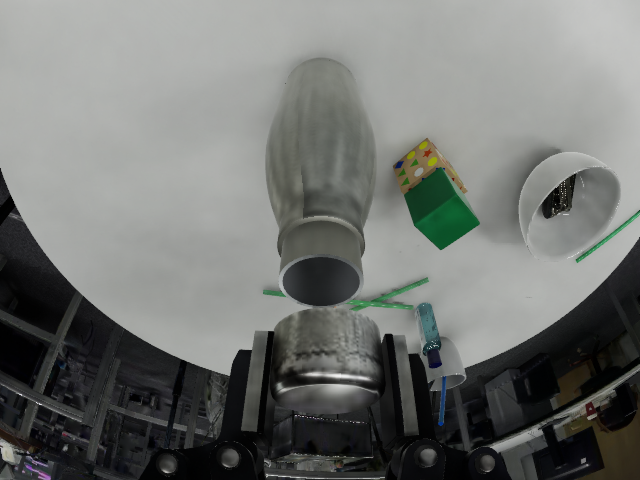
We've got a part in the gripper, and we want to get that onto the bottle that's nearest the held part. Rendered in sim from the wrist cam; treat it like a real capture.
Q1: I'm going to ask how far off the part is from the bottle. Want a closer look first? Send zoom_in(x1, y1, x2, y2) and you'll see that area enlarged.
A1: zoom_in(200, 220, 450, 470)
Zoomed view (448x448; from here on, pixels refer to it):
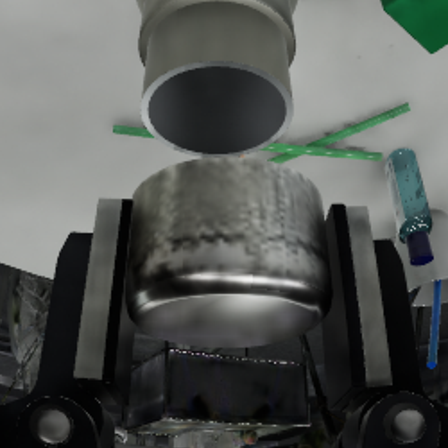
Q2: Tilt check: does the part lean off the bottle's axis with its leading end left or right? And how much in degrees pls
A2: Right, 0.3 degrees
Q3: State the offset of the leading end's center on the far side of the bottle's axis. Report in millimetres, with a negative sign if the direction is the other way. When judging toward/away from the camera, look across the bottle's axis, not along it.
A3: 10.8
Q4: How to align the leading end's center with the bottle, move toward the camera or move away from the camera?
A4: Toward
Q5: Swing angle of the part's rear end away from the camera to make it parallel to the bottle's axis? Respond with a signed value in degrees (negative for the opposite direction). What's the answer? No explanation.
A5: 0.5
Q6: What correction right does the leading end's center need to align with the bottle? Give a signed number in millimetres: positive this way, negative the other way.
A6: -1.8
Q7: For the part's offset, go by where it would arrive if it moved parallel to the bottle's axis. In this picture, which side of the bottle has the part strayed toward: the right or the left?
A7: It has strayed toward the right.
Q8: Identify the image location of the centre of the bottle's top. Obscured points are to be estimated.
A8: (217, 114)
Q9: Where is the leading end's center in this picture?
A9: (226, 204)
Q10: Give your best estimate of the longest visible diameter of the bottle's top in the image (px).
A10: 152 px
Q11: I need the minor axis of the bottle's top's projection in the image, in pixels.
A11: 96 px
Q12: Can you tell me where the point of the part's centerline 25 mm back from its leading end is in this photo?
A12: (227, 318)
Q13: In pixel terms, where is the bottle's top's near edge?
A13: (216, 60)
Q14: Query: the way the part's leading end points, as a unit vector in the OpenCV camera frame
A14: [0.00, -0.68, 0.73]
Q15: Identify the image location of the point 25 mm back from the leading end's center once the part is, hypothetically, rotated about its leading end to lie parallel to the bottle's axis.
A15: (228, 318)
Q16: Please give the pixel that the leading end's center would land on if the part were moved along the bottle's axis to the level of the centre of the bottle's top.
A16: (225, 144)
